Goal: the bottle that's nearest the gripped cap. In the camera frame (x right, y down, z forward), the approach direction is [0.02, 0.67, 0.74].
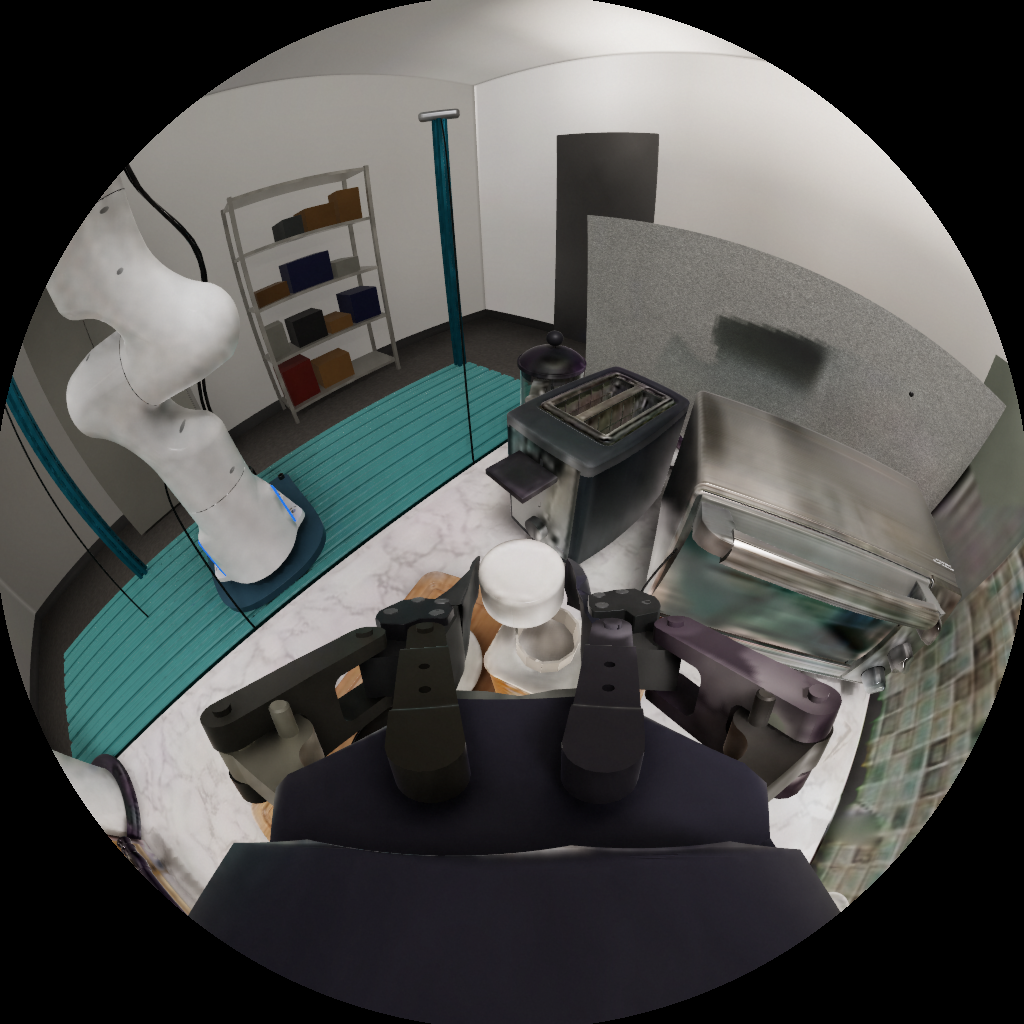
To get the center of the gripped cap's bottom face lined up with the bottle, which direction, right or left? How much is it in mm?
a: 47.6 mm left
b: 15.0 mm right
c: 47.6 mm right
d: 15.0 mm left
b
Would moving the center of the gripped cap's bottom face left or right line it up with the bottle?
Right
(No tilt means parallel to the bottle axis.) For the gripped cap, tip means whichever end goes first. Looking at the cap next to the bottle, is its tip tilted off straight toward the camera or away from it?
Its tip is tilted off toward the camera.
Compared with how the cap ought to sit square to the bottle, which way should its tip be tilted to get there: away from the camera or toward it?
Away from the camera
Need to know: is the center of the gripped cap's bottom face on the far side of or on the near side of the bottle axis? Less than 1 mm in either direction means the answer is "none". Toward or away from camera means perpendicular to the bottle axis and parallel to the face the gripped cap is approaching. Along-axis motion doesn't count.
Far side
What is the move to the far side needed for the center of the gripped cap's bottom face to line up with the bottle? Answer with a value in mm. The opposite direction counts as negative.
-11.1
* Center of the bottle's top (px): [548, 633]
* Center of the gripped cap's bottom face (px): [522, 594]
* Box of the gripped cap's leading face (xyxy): [482, 563, 563, 629]
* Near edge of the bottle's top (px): [546, 664]
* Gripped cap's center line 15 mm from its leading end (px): [522, 576]
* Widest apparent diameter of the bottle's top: 66 px
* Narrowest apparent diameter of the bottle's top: 59 px
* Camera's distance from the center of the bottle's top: 20.2 cm
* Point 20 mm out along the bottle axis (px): [550, 618]
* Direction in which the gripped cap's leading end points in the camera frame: [0.04, 0.76, 0.65]
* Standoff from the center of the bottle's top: 23.1 mm
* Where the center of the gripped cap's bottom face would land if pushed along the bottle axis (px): [522, 613]
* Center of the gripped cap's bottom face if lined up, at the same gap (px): [550, 615]
